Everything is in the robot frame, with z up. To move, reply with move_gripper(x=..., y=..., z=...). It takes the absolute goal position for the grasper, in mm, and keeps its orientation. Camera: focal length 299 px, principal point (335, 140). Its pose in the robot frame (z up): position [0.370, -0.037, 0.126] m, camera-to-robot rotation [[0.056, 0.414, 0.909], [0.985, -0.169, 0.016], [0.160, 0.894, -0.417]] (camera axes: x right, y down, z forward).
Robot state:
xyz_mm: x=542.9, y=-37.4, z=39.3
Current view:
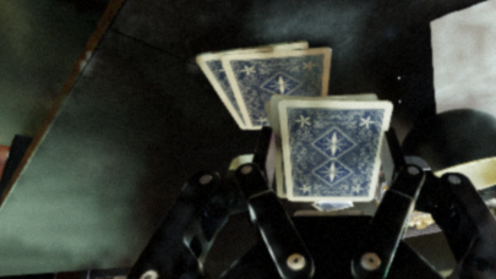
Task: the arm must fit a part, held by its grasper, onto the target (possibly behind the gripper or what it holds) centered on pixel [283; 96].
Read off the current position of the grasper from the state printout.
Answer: x=542.9, y=-37.4, z=39.3
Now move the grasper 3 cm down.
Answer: move_gripper(x=542.9, y=-37.4, z=9.3)
